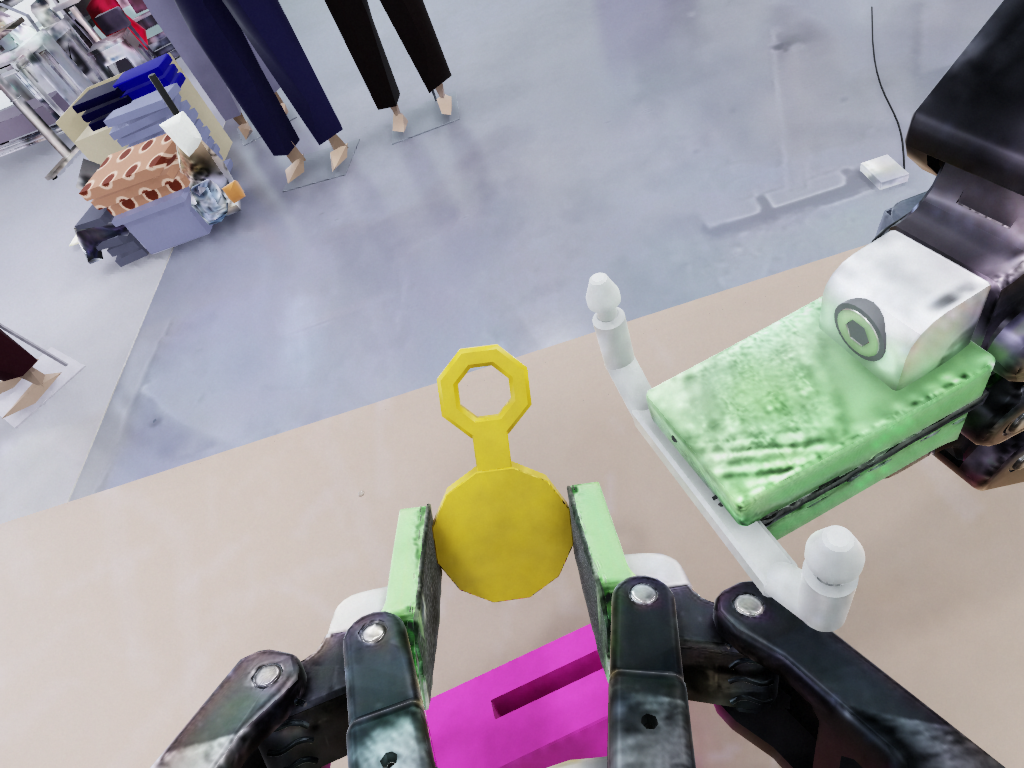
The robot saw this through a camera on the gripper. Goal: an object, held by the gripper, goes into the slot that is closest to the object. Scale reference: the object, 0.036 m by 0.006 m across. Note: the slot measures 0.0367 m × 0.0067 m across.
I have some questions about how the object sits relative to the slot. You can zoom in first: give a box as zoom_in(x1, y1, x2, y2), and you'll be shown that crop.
zoom_in(100, 138, 730, 768)
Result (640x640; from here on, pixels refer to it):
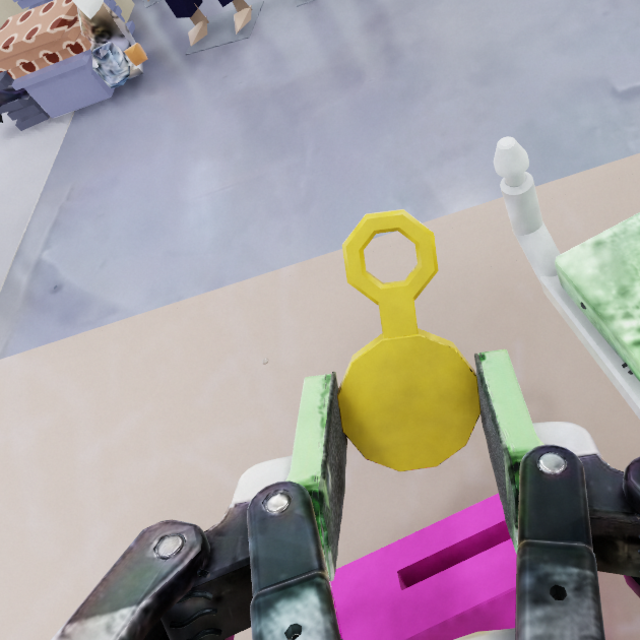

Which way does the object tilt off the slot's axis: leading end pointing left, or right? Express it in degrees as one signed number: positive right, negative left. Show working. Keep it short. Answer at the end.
Leading end at (417, 464)
50 mm back along its center line: (393, 280)
If it were straight, that would be at (343, 309)
The difference has a component of 59.5 px right
At about 4.13 px/mm, that's 59.5 / 4.13 = 14.4 mm
Its tail end leans asin(14.4 / 50) = 17° that way, so its leading end points left
=> -17

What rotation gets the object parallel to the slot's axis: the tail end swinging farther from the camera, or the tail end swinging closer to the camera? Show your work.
If it were straight, the object would be seen about 50° from end-on
It's seen about 62° from end-on
Its tail end leans 62 - 50 = 12° farther from the camera, so its leading end points closer to the camera
=> Closer

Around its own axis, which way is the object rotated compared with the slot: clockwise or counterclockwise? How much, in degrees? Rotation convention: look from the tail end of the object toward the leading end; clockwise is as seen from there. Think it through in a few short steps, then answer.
Across its leading end, its midline runs from (389, 468) to (445, 460)
Matched to the slot, that would run from (390, 469) to (445, 458)
So it's rolled about 7° clockwise
=> 7° clockwise

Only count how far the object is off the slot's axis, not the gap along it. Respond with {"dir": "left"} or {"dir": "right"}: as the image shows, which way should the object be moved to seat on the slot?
{"dir": "left"}
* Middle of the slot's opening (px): (457, 552)
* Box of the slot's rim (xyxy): [396, 516, 520, 590]
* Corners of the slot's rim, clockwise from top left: (396, 571), (511, 516), (520, 534), (401, 590)
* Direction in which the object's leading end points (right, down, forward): [0.12, 0.98, 0.15]
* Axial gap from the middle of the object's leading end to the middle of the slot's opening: 34.5 mm
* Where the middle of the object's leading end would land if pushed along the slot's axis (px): (459, 550)
